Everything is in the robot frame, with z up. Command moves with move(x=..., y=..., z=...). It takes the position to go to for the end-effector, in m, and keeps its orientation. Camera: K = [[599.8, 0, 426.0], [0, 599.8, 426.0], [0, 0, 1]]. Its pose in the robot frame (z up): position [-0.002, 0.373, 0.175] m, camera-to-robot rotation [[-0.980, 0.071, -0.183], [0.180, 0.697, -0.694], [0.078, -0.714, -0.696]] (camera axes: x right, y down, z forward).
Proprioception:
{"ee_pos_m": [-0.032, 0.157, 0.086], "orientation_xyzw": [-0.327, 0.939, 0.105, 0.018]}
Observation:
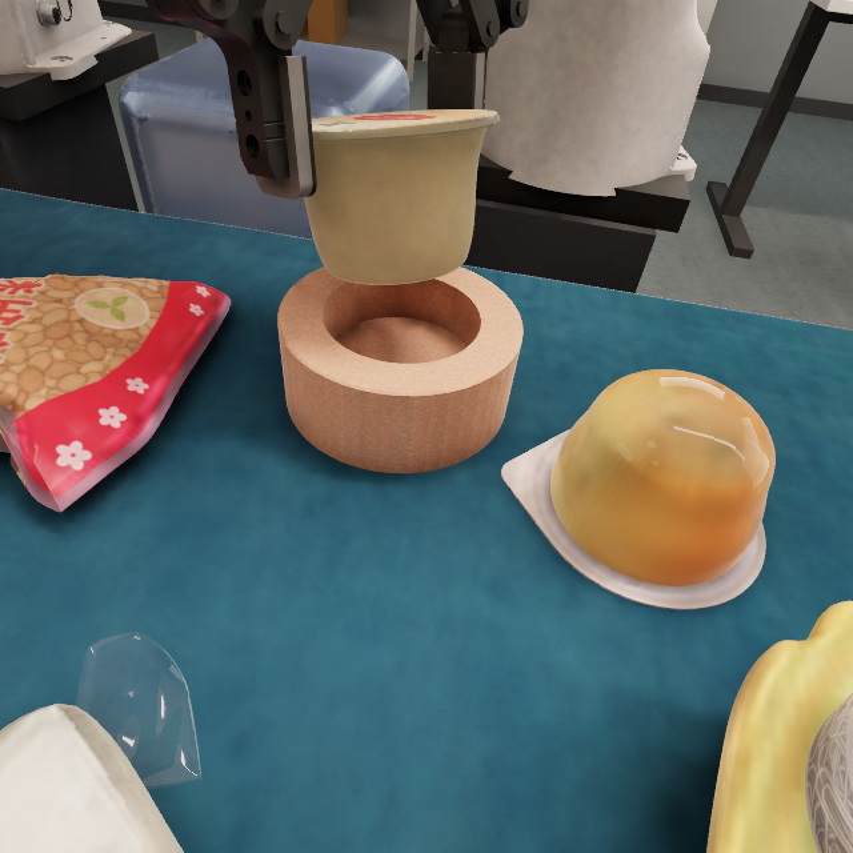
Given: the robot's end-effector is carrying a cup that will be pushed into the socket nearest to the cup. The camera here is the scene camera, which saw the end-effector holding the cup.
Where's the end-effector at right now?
[-0.032, 0.157, 0.086]

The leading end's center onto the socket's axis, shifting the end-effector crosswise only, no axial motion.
move(x=-0.034, y=0.162, z=0.086)
